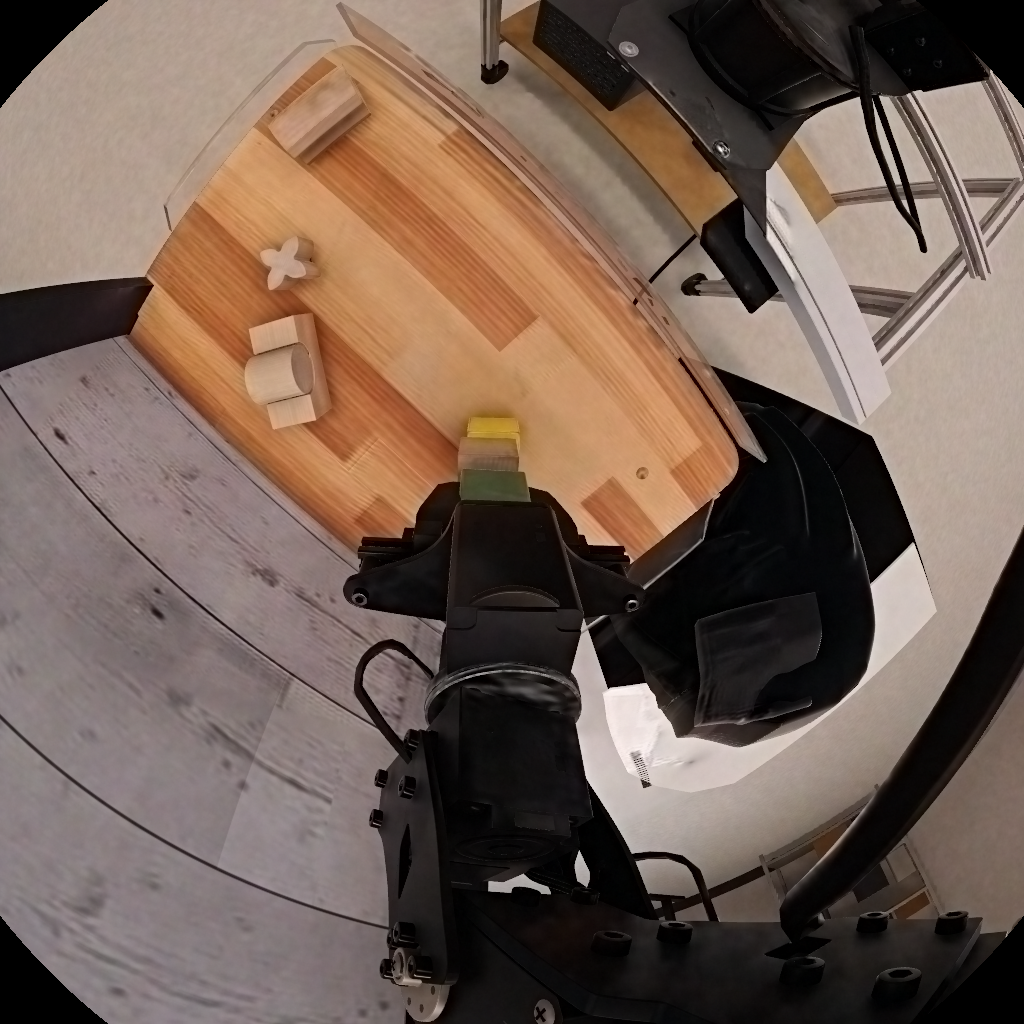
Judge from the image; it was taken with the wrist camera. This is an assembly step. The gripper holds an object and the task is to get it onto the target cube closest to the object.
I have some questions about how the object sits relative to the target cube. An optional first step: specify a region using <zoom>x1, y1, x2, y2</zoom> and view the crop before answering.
<zoom>430, 420, 570, 560</zoom>
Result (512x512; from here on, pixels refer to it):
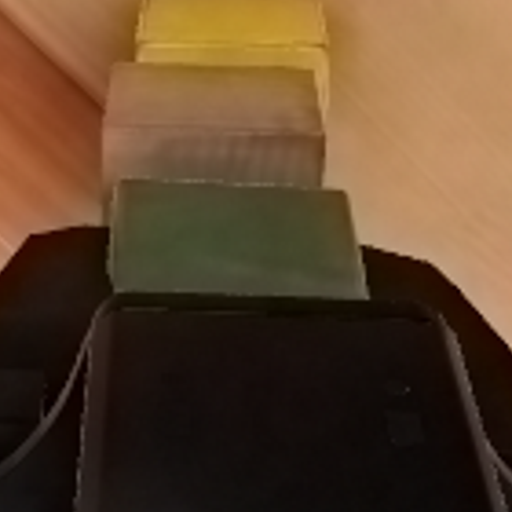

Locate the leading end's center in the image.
[224, 282]

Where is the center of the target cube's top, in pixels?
[209, 232]

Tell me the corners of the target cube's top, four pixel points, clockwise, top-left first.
[100, 127], [327, 135], [313, 332], [98, 325]

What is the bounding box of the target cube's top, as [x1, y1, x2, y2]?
[98, 127, 327, 332]

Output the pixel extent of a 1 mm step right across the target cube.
7.4

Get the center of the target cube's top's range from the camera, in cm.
22.2 cm

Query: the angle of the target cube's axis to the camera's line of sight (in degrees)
23

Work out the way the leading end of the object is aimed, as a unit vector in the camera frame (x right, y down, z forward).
[-0.06, -0.53, 0.85]

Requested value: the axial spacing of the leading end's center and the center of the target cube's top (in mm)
16

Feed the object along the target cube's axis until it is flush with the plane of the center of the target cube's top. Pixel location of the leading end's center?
[223, 231]

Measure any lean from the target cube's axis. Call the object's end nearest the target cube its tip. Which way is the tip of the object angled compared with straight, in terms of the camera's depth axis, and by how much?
Toward the camera, 5°

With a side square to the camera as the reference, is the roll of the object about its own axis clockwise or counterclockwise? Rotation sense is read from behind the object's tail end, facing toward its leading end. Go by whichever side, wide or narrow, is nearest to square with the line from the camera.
Clockwise

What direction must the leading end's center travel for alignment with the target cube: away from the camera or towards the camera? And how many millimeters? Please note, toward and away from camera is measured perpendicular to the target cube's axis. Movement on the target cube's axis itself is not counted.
0 mm
